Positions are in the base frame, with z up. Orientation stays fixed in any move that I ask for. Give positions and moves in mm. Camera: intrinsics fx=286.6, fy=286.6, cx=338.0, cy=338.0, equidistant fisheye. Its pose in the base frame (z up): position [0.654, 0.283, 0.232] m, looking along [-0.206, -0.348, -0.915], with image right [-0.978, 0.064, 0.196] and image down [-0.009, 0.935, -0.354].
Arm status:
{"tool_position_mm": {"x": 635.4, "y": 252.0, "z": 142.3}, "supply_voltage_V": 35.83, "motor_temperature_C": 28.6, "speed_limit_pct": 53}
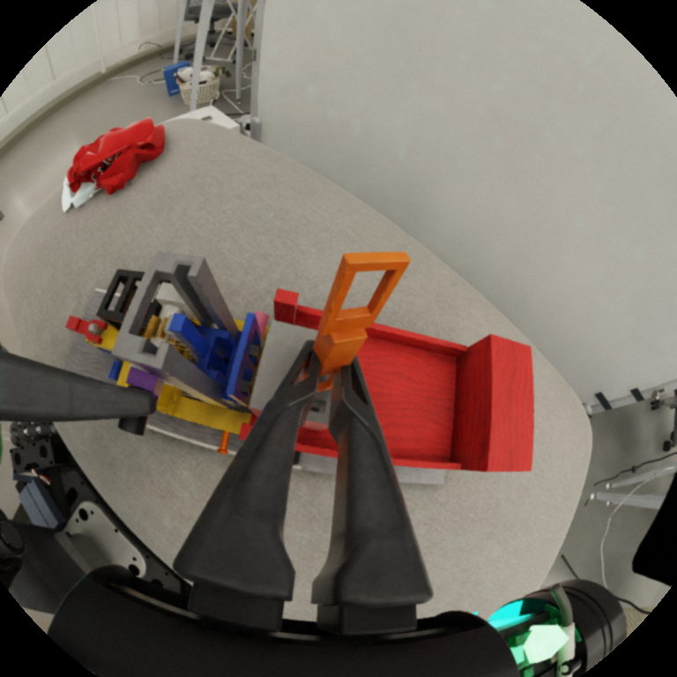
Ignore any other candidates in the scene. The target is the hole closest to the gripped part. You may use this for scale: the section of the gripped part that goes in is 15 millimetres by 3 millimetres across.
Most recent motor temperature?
28.6 C
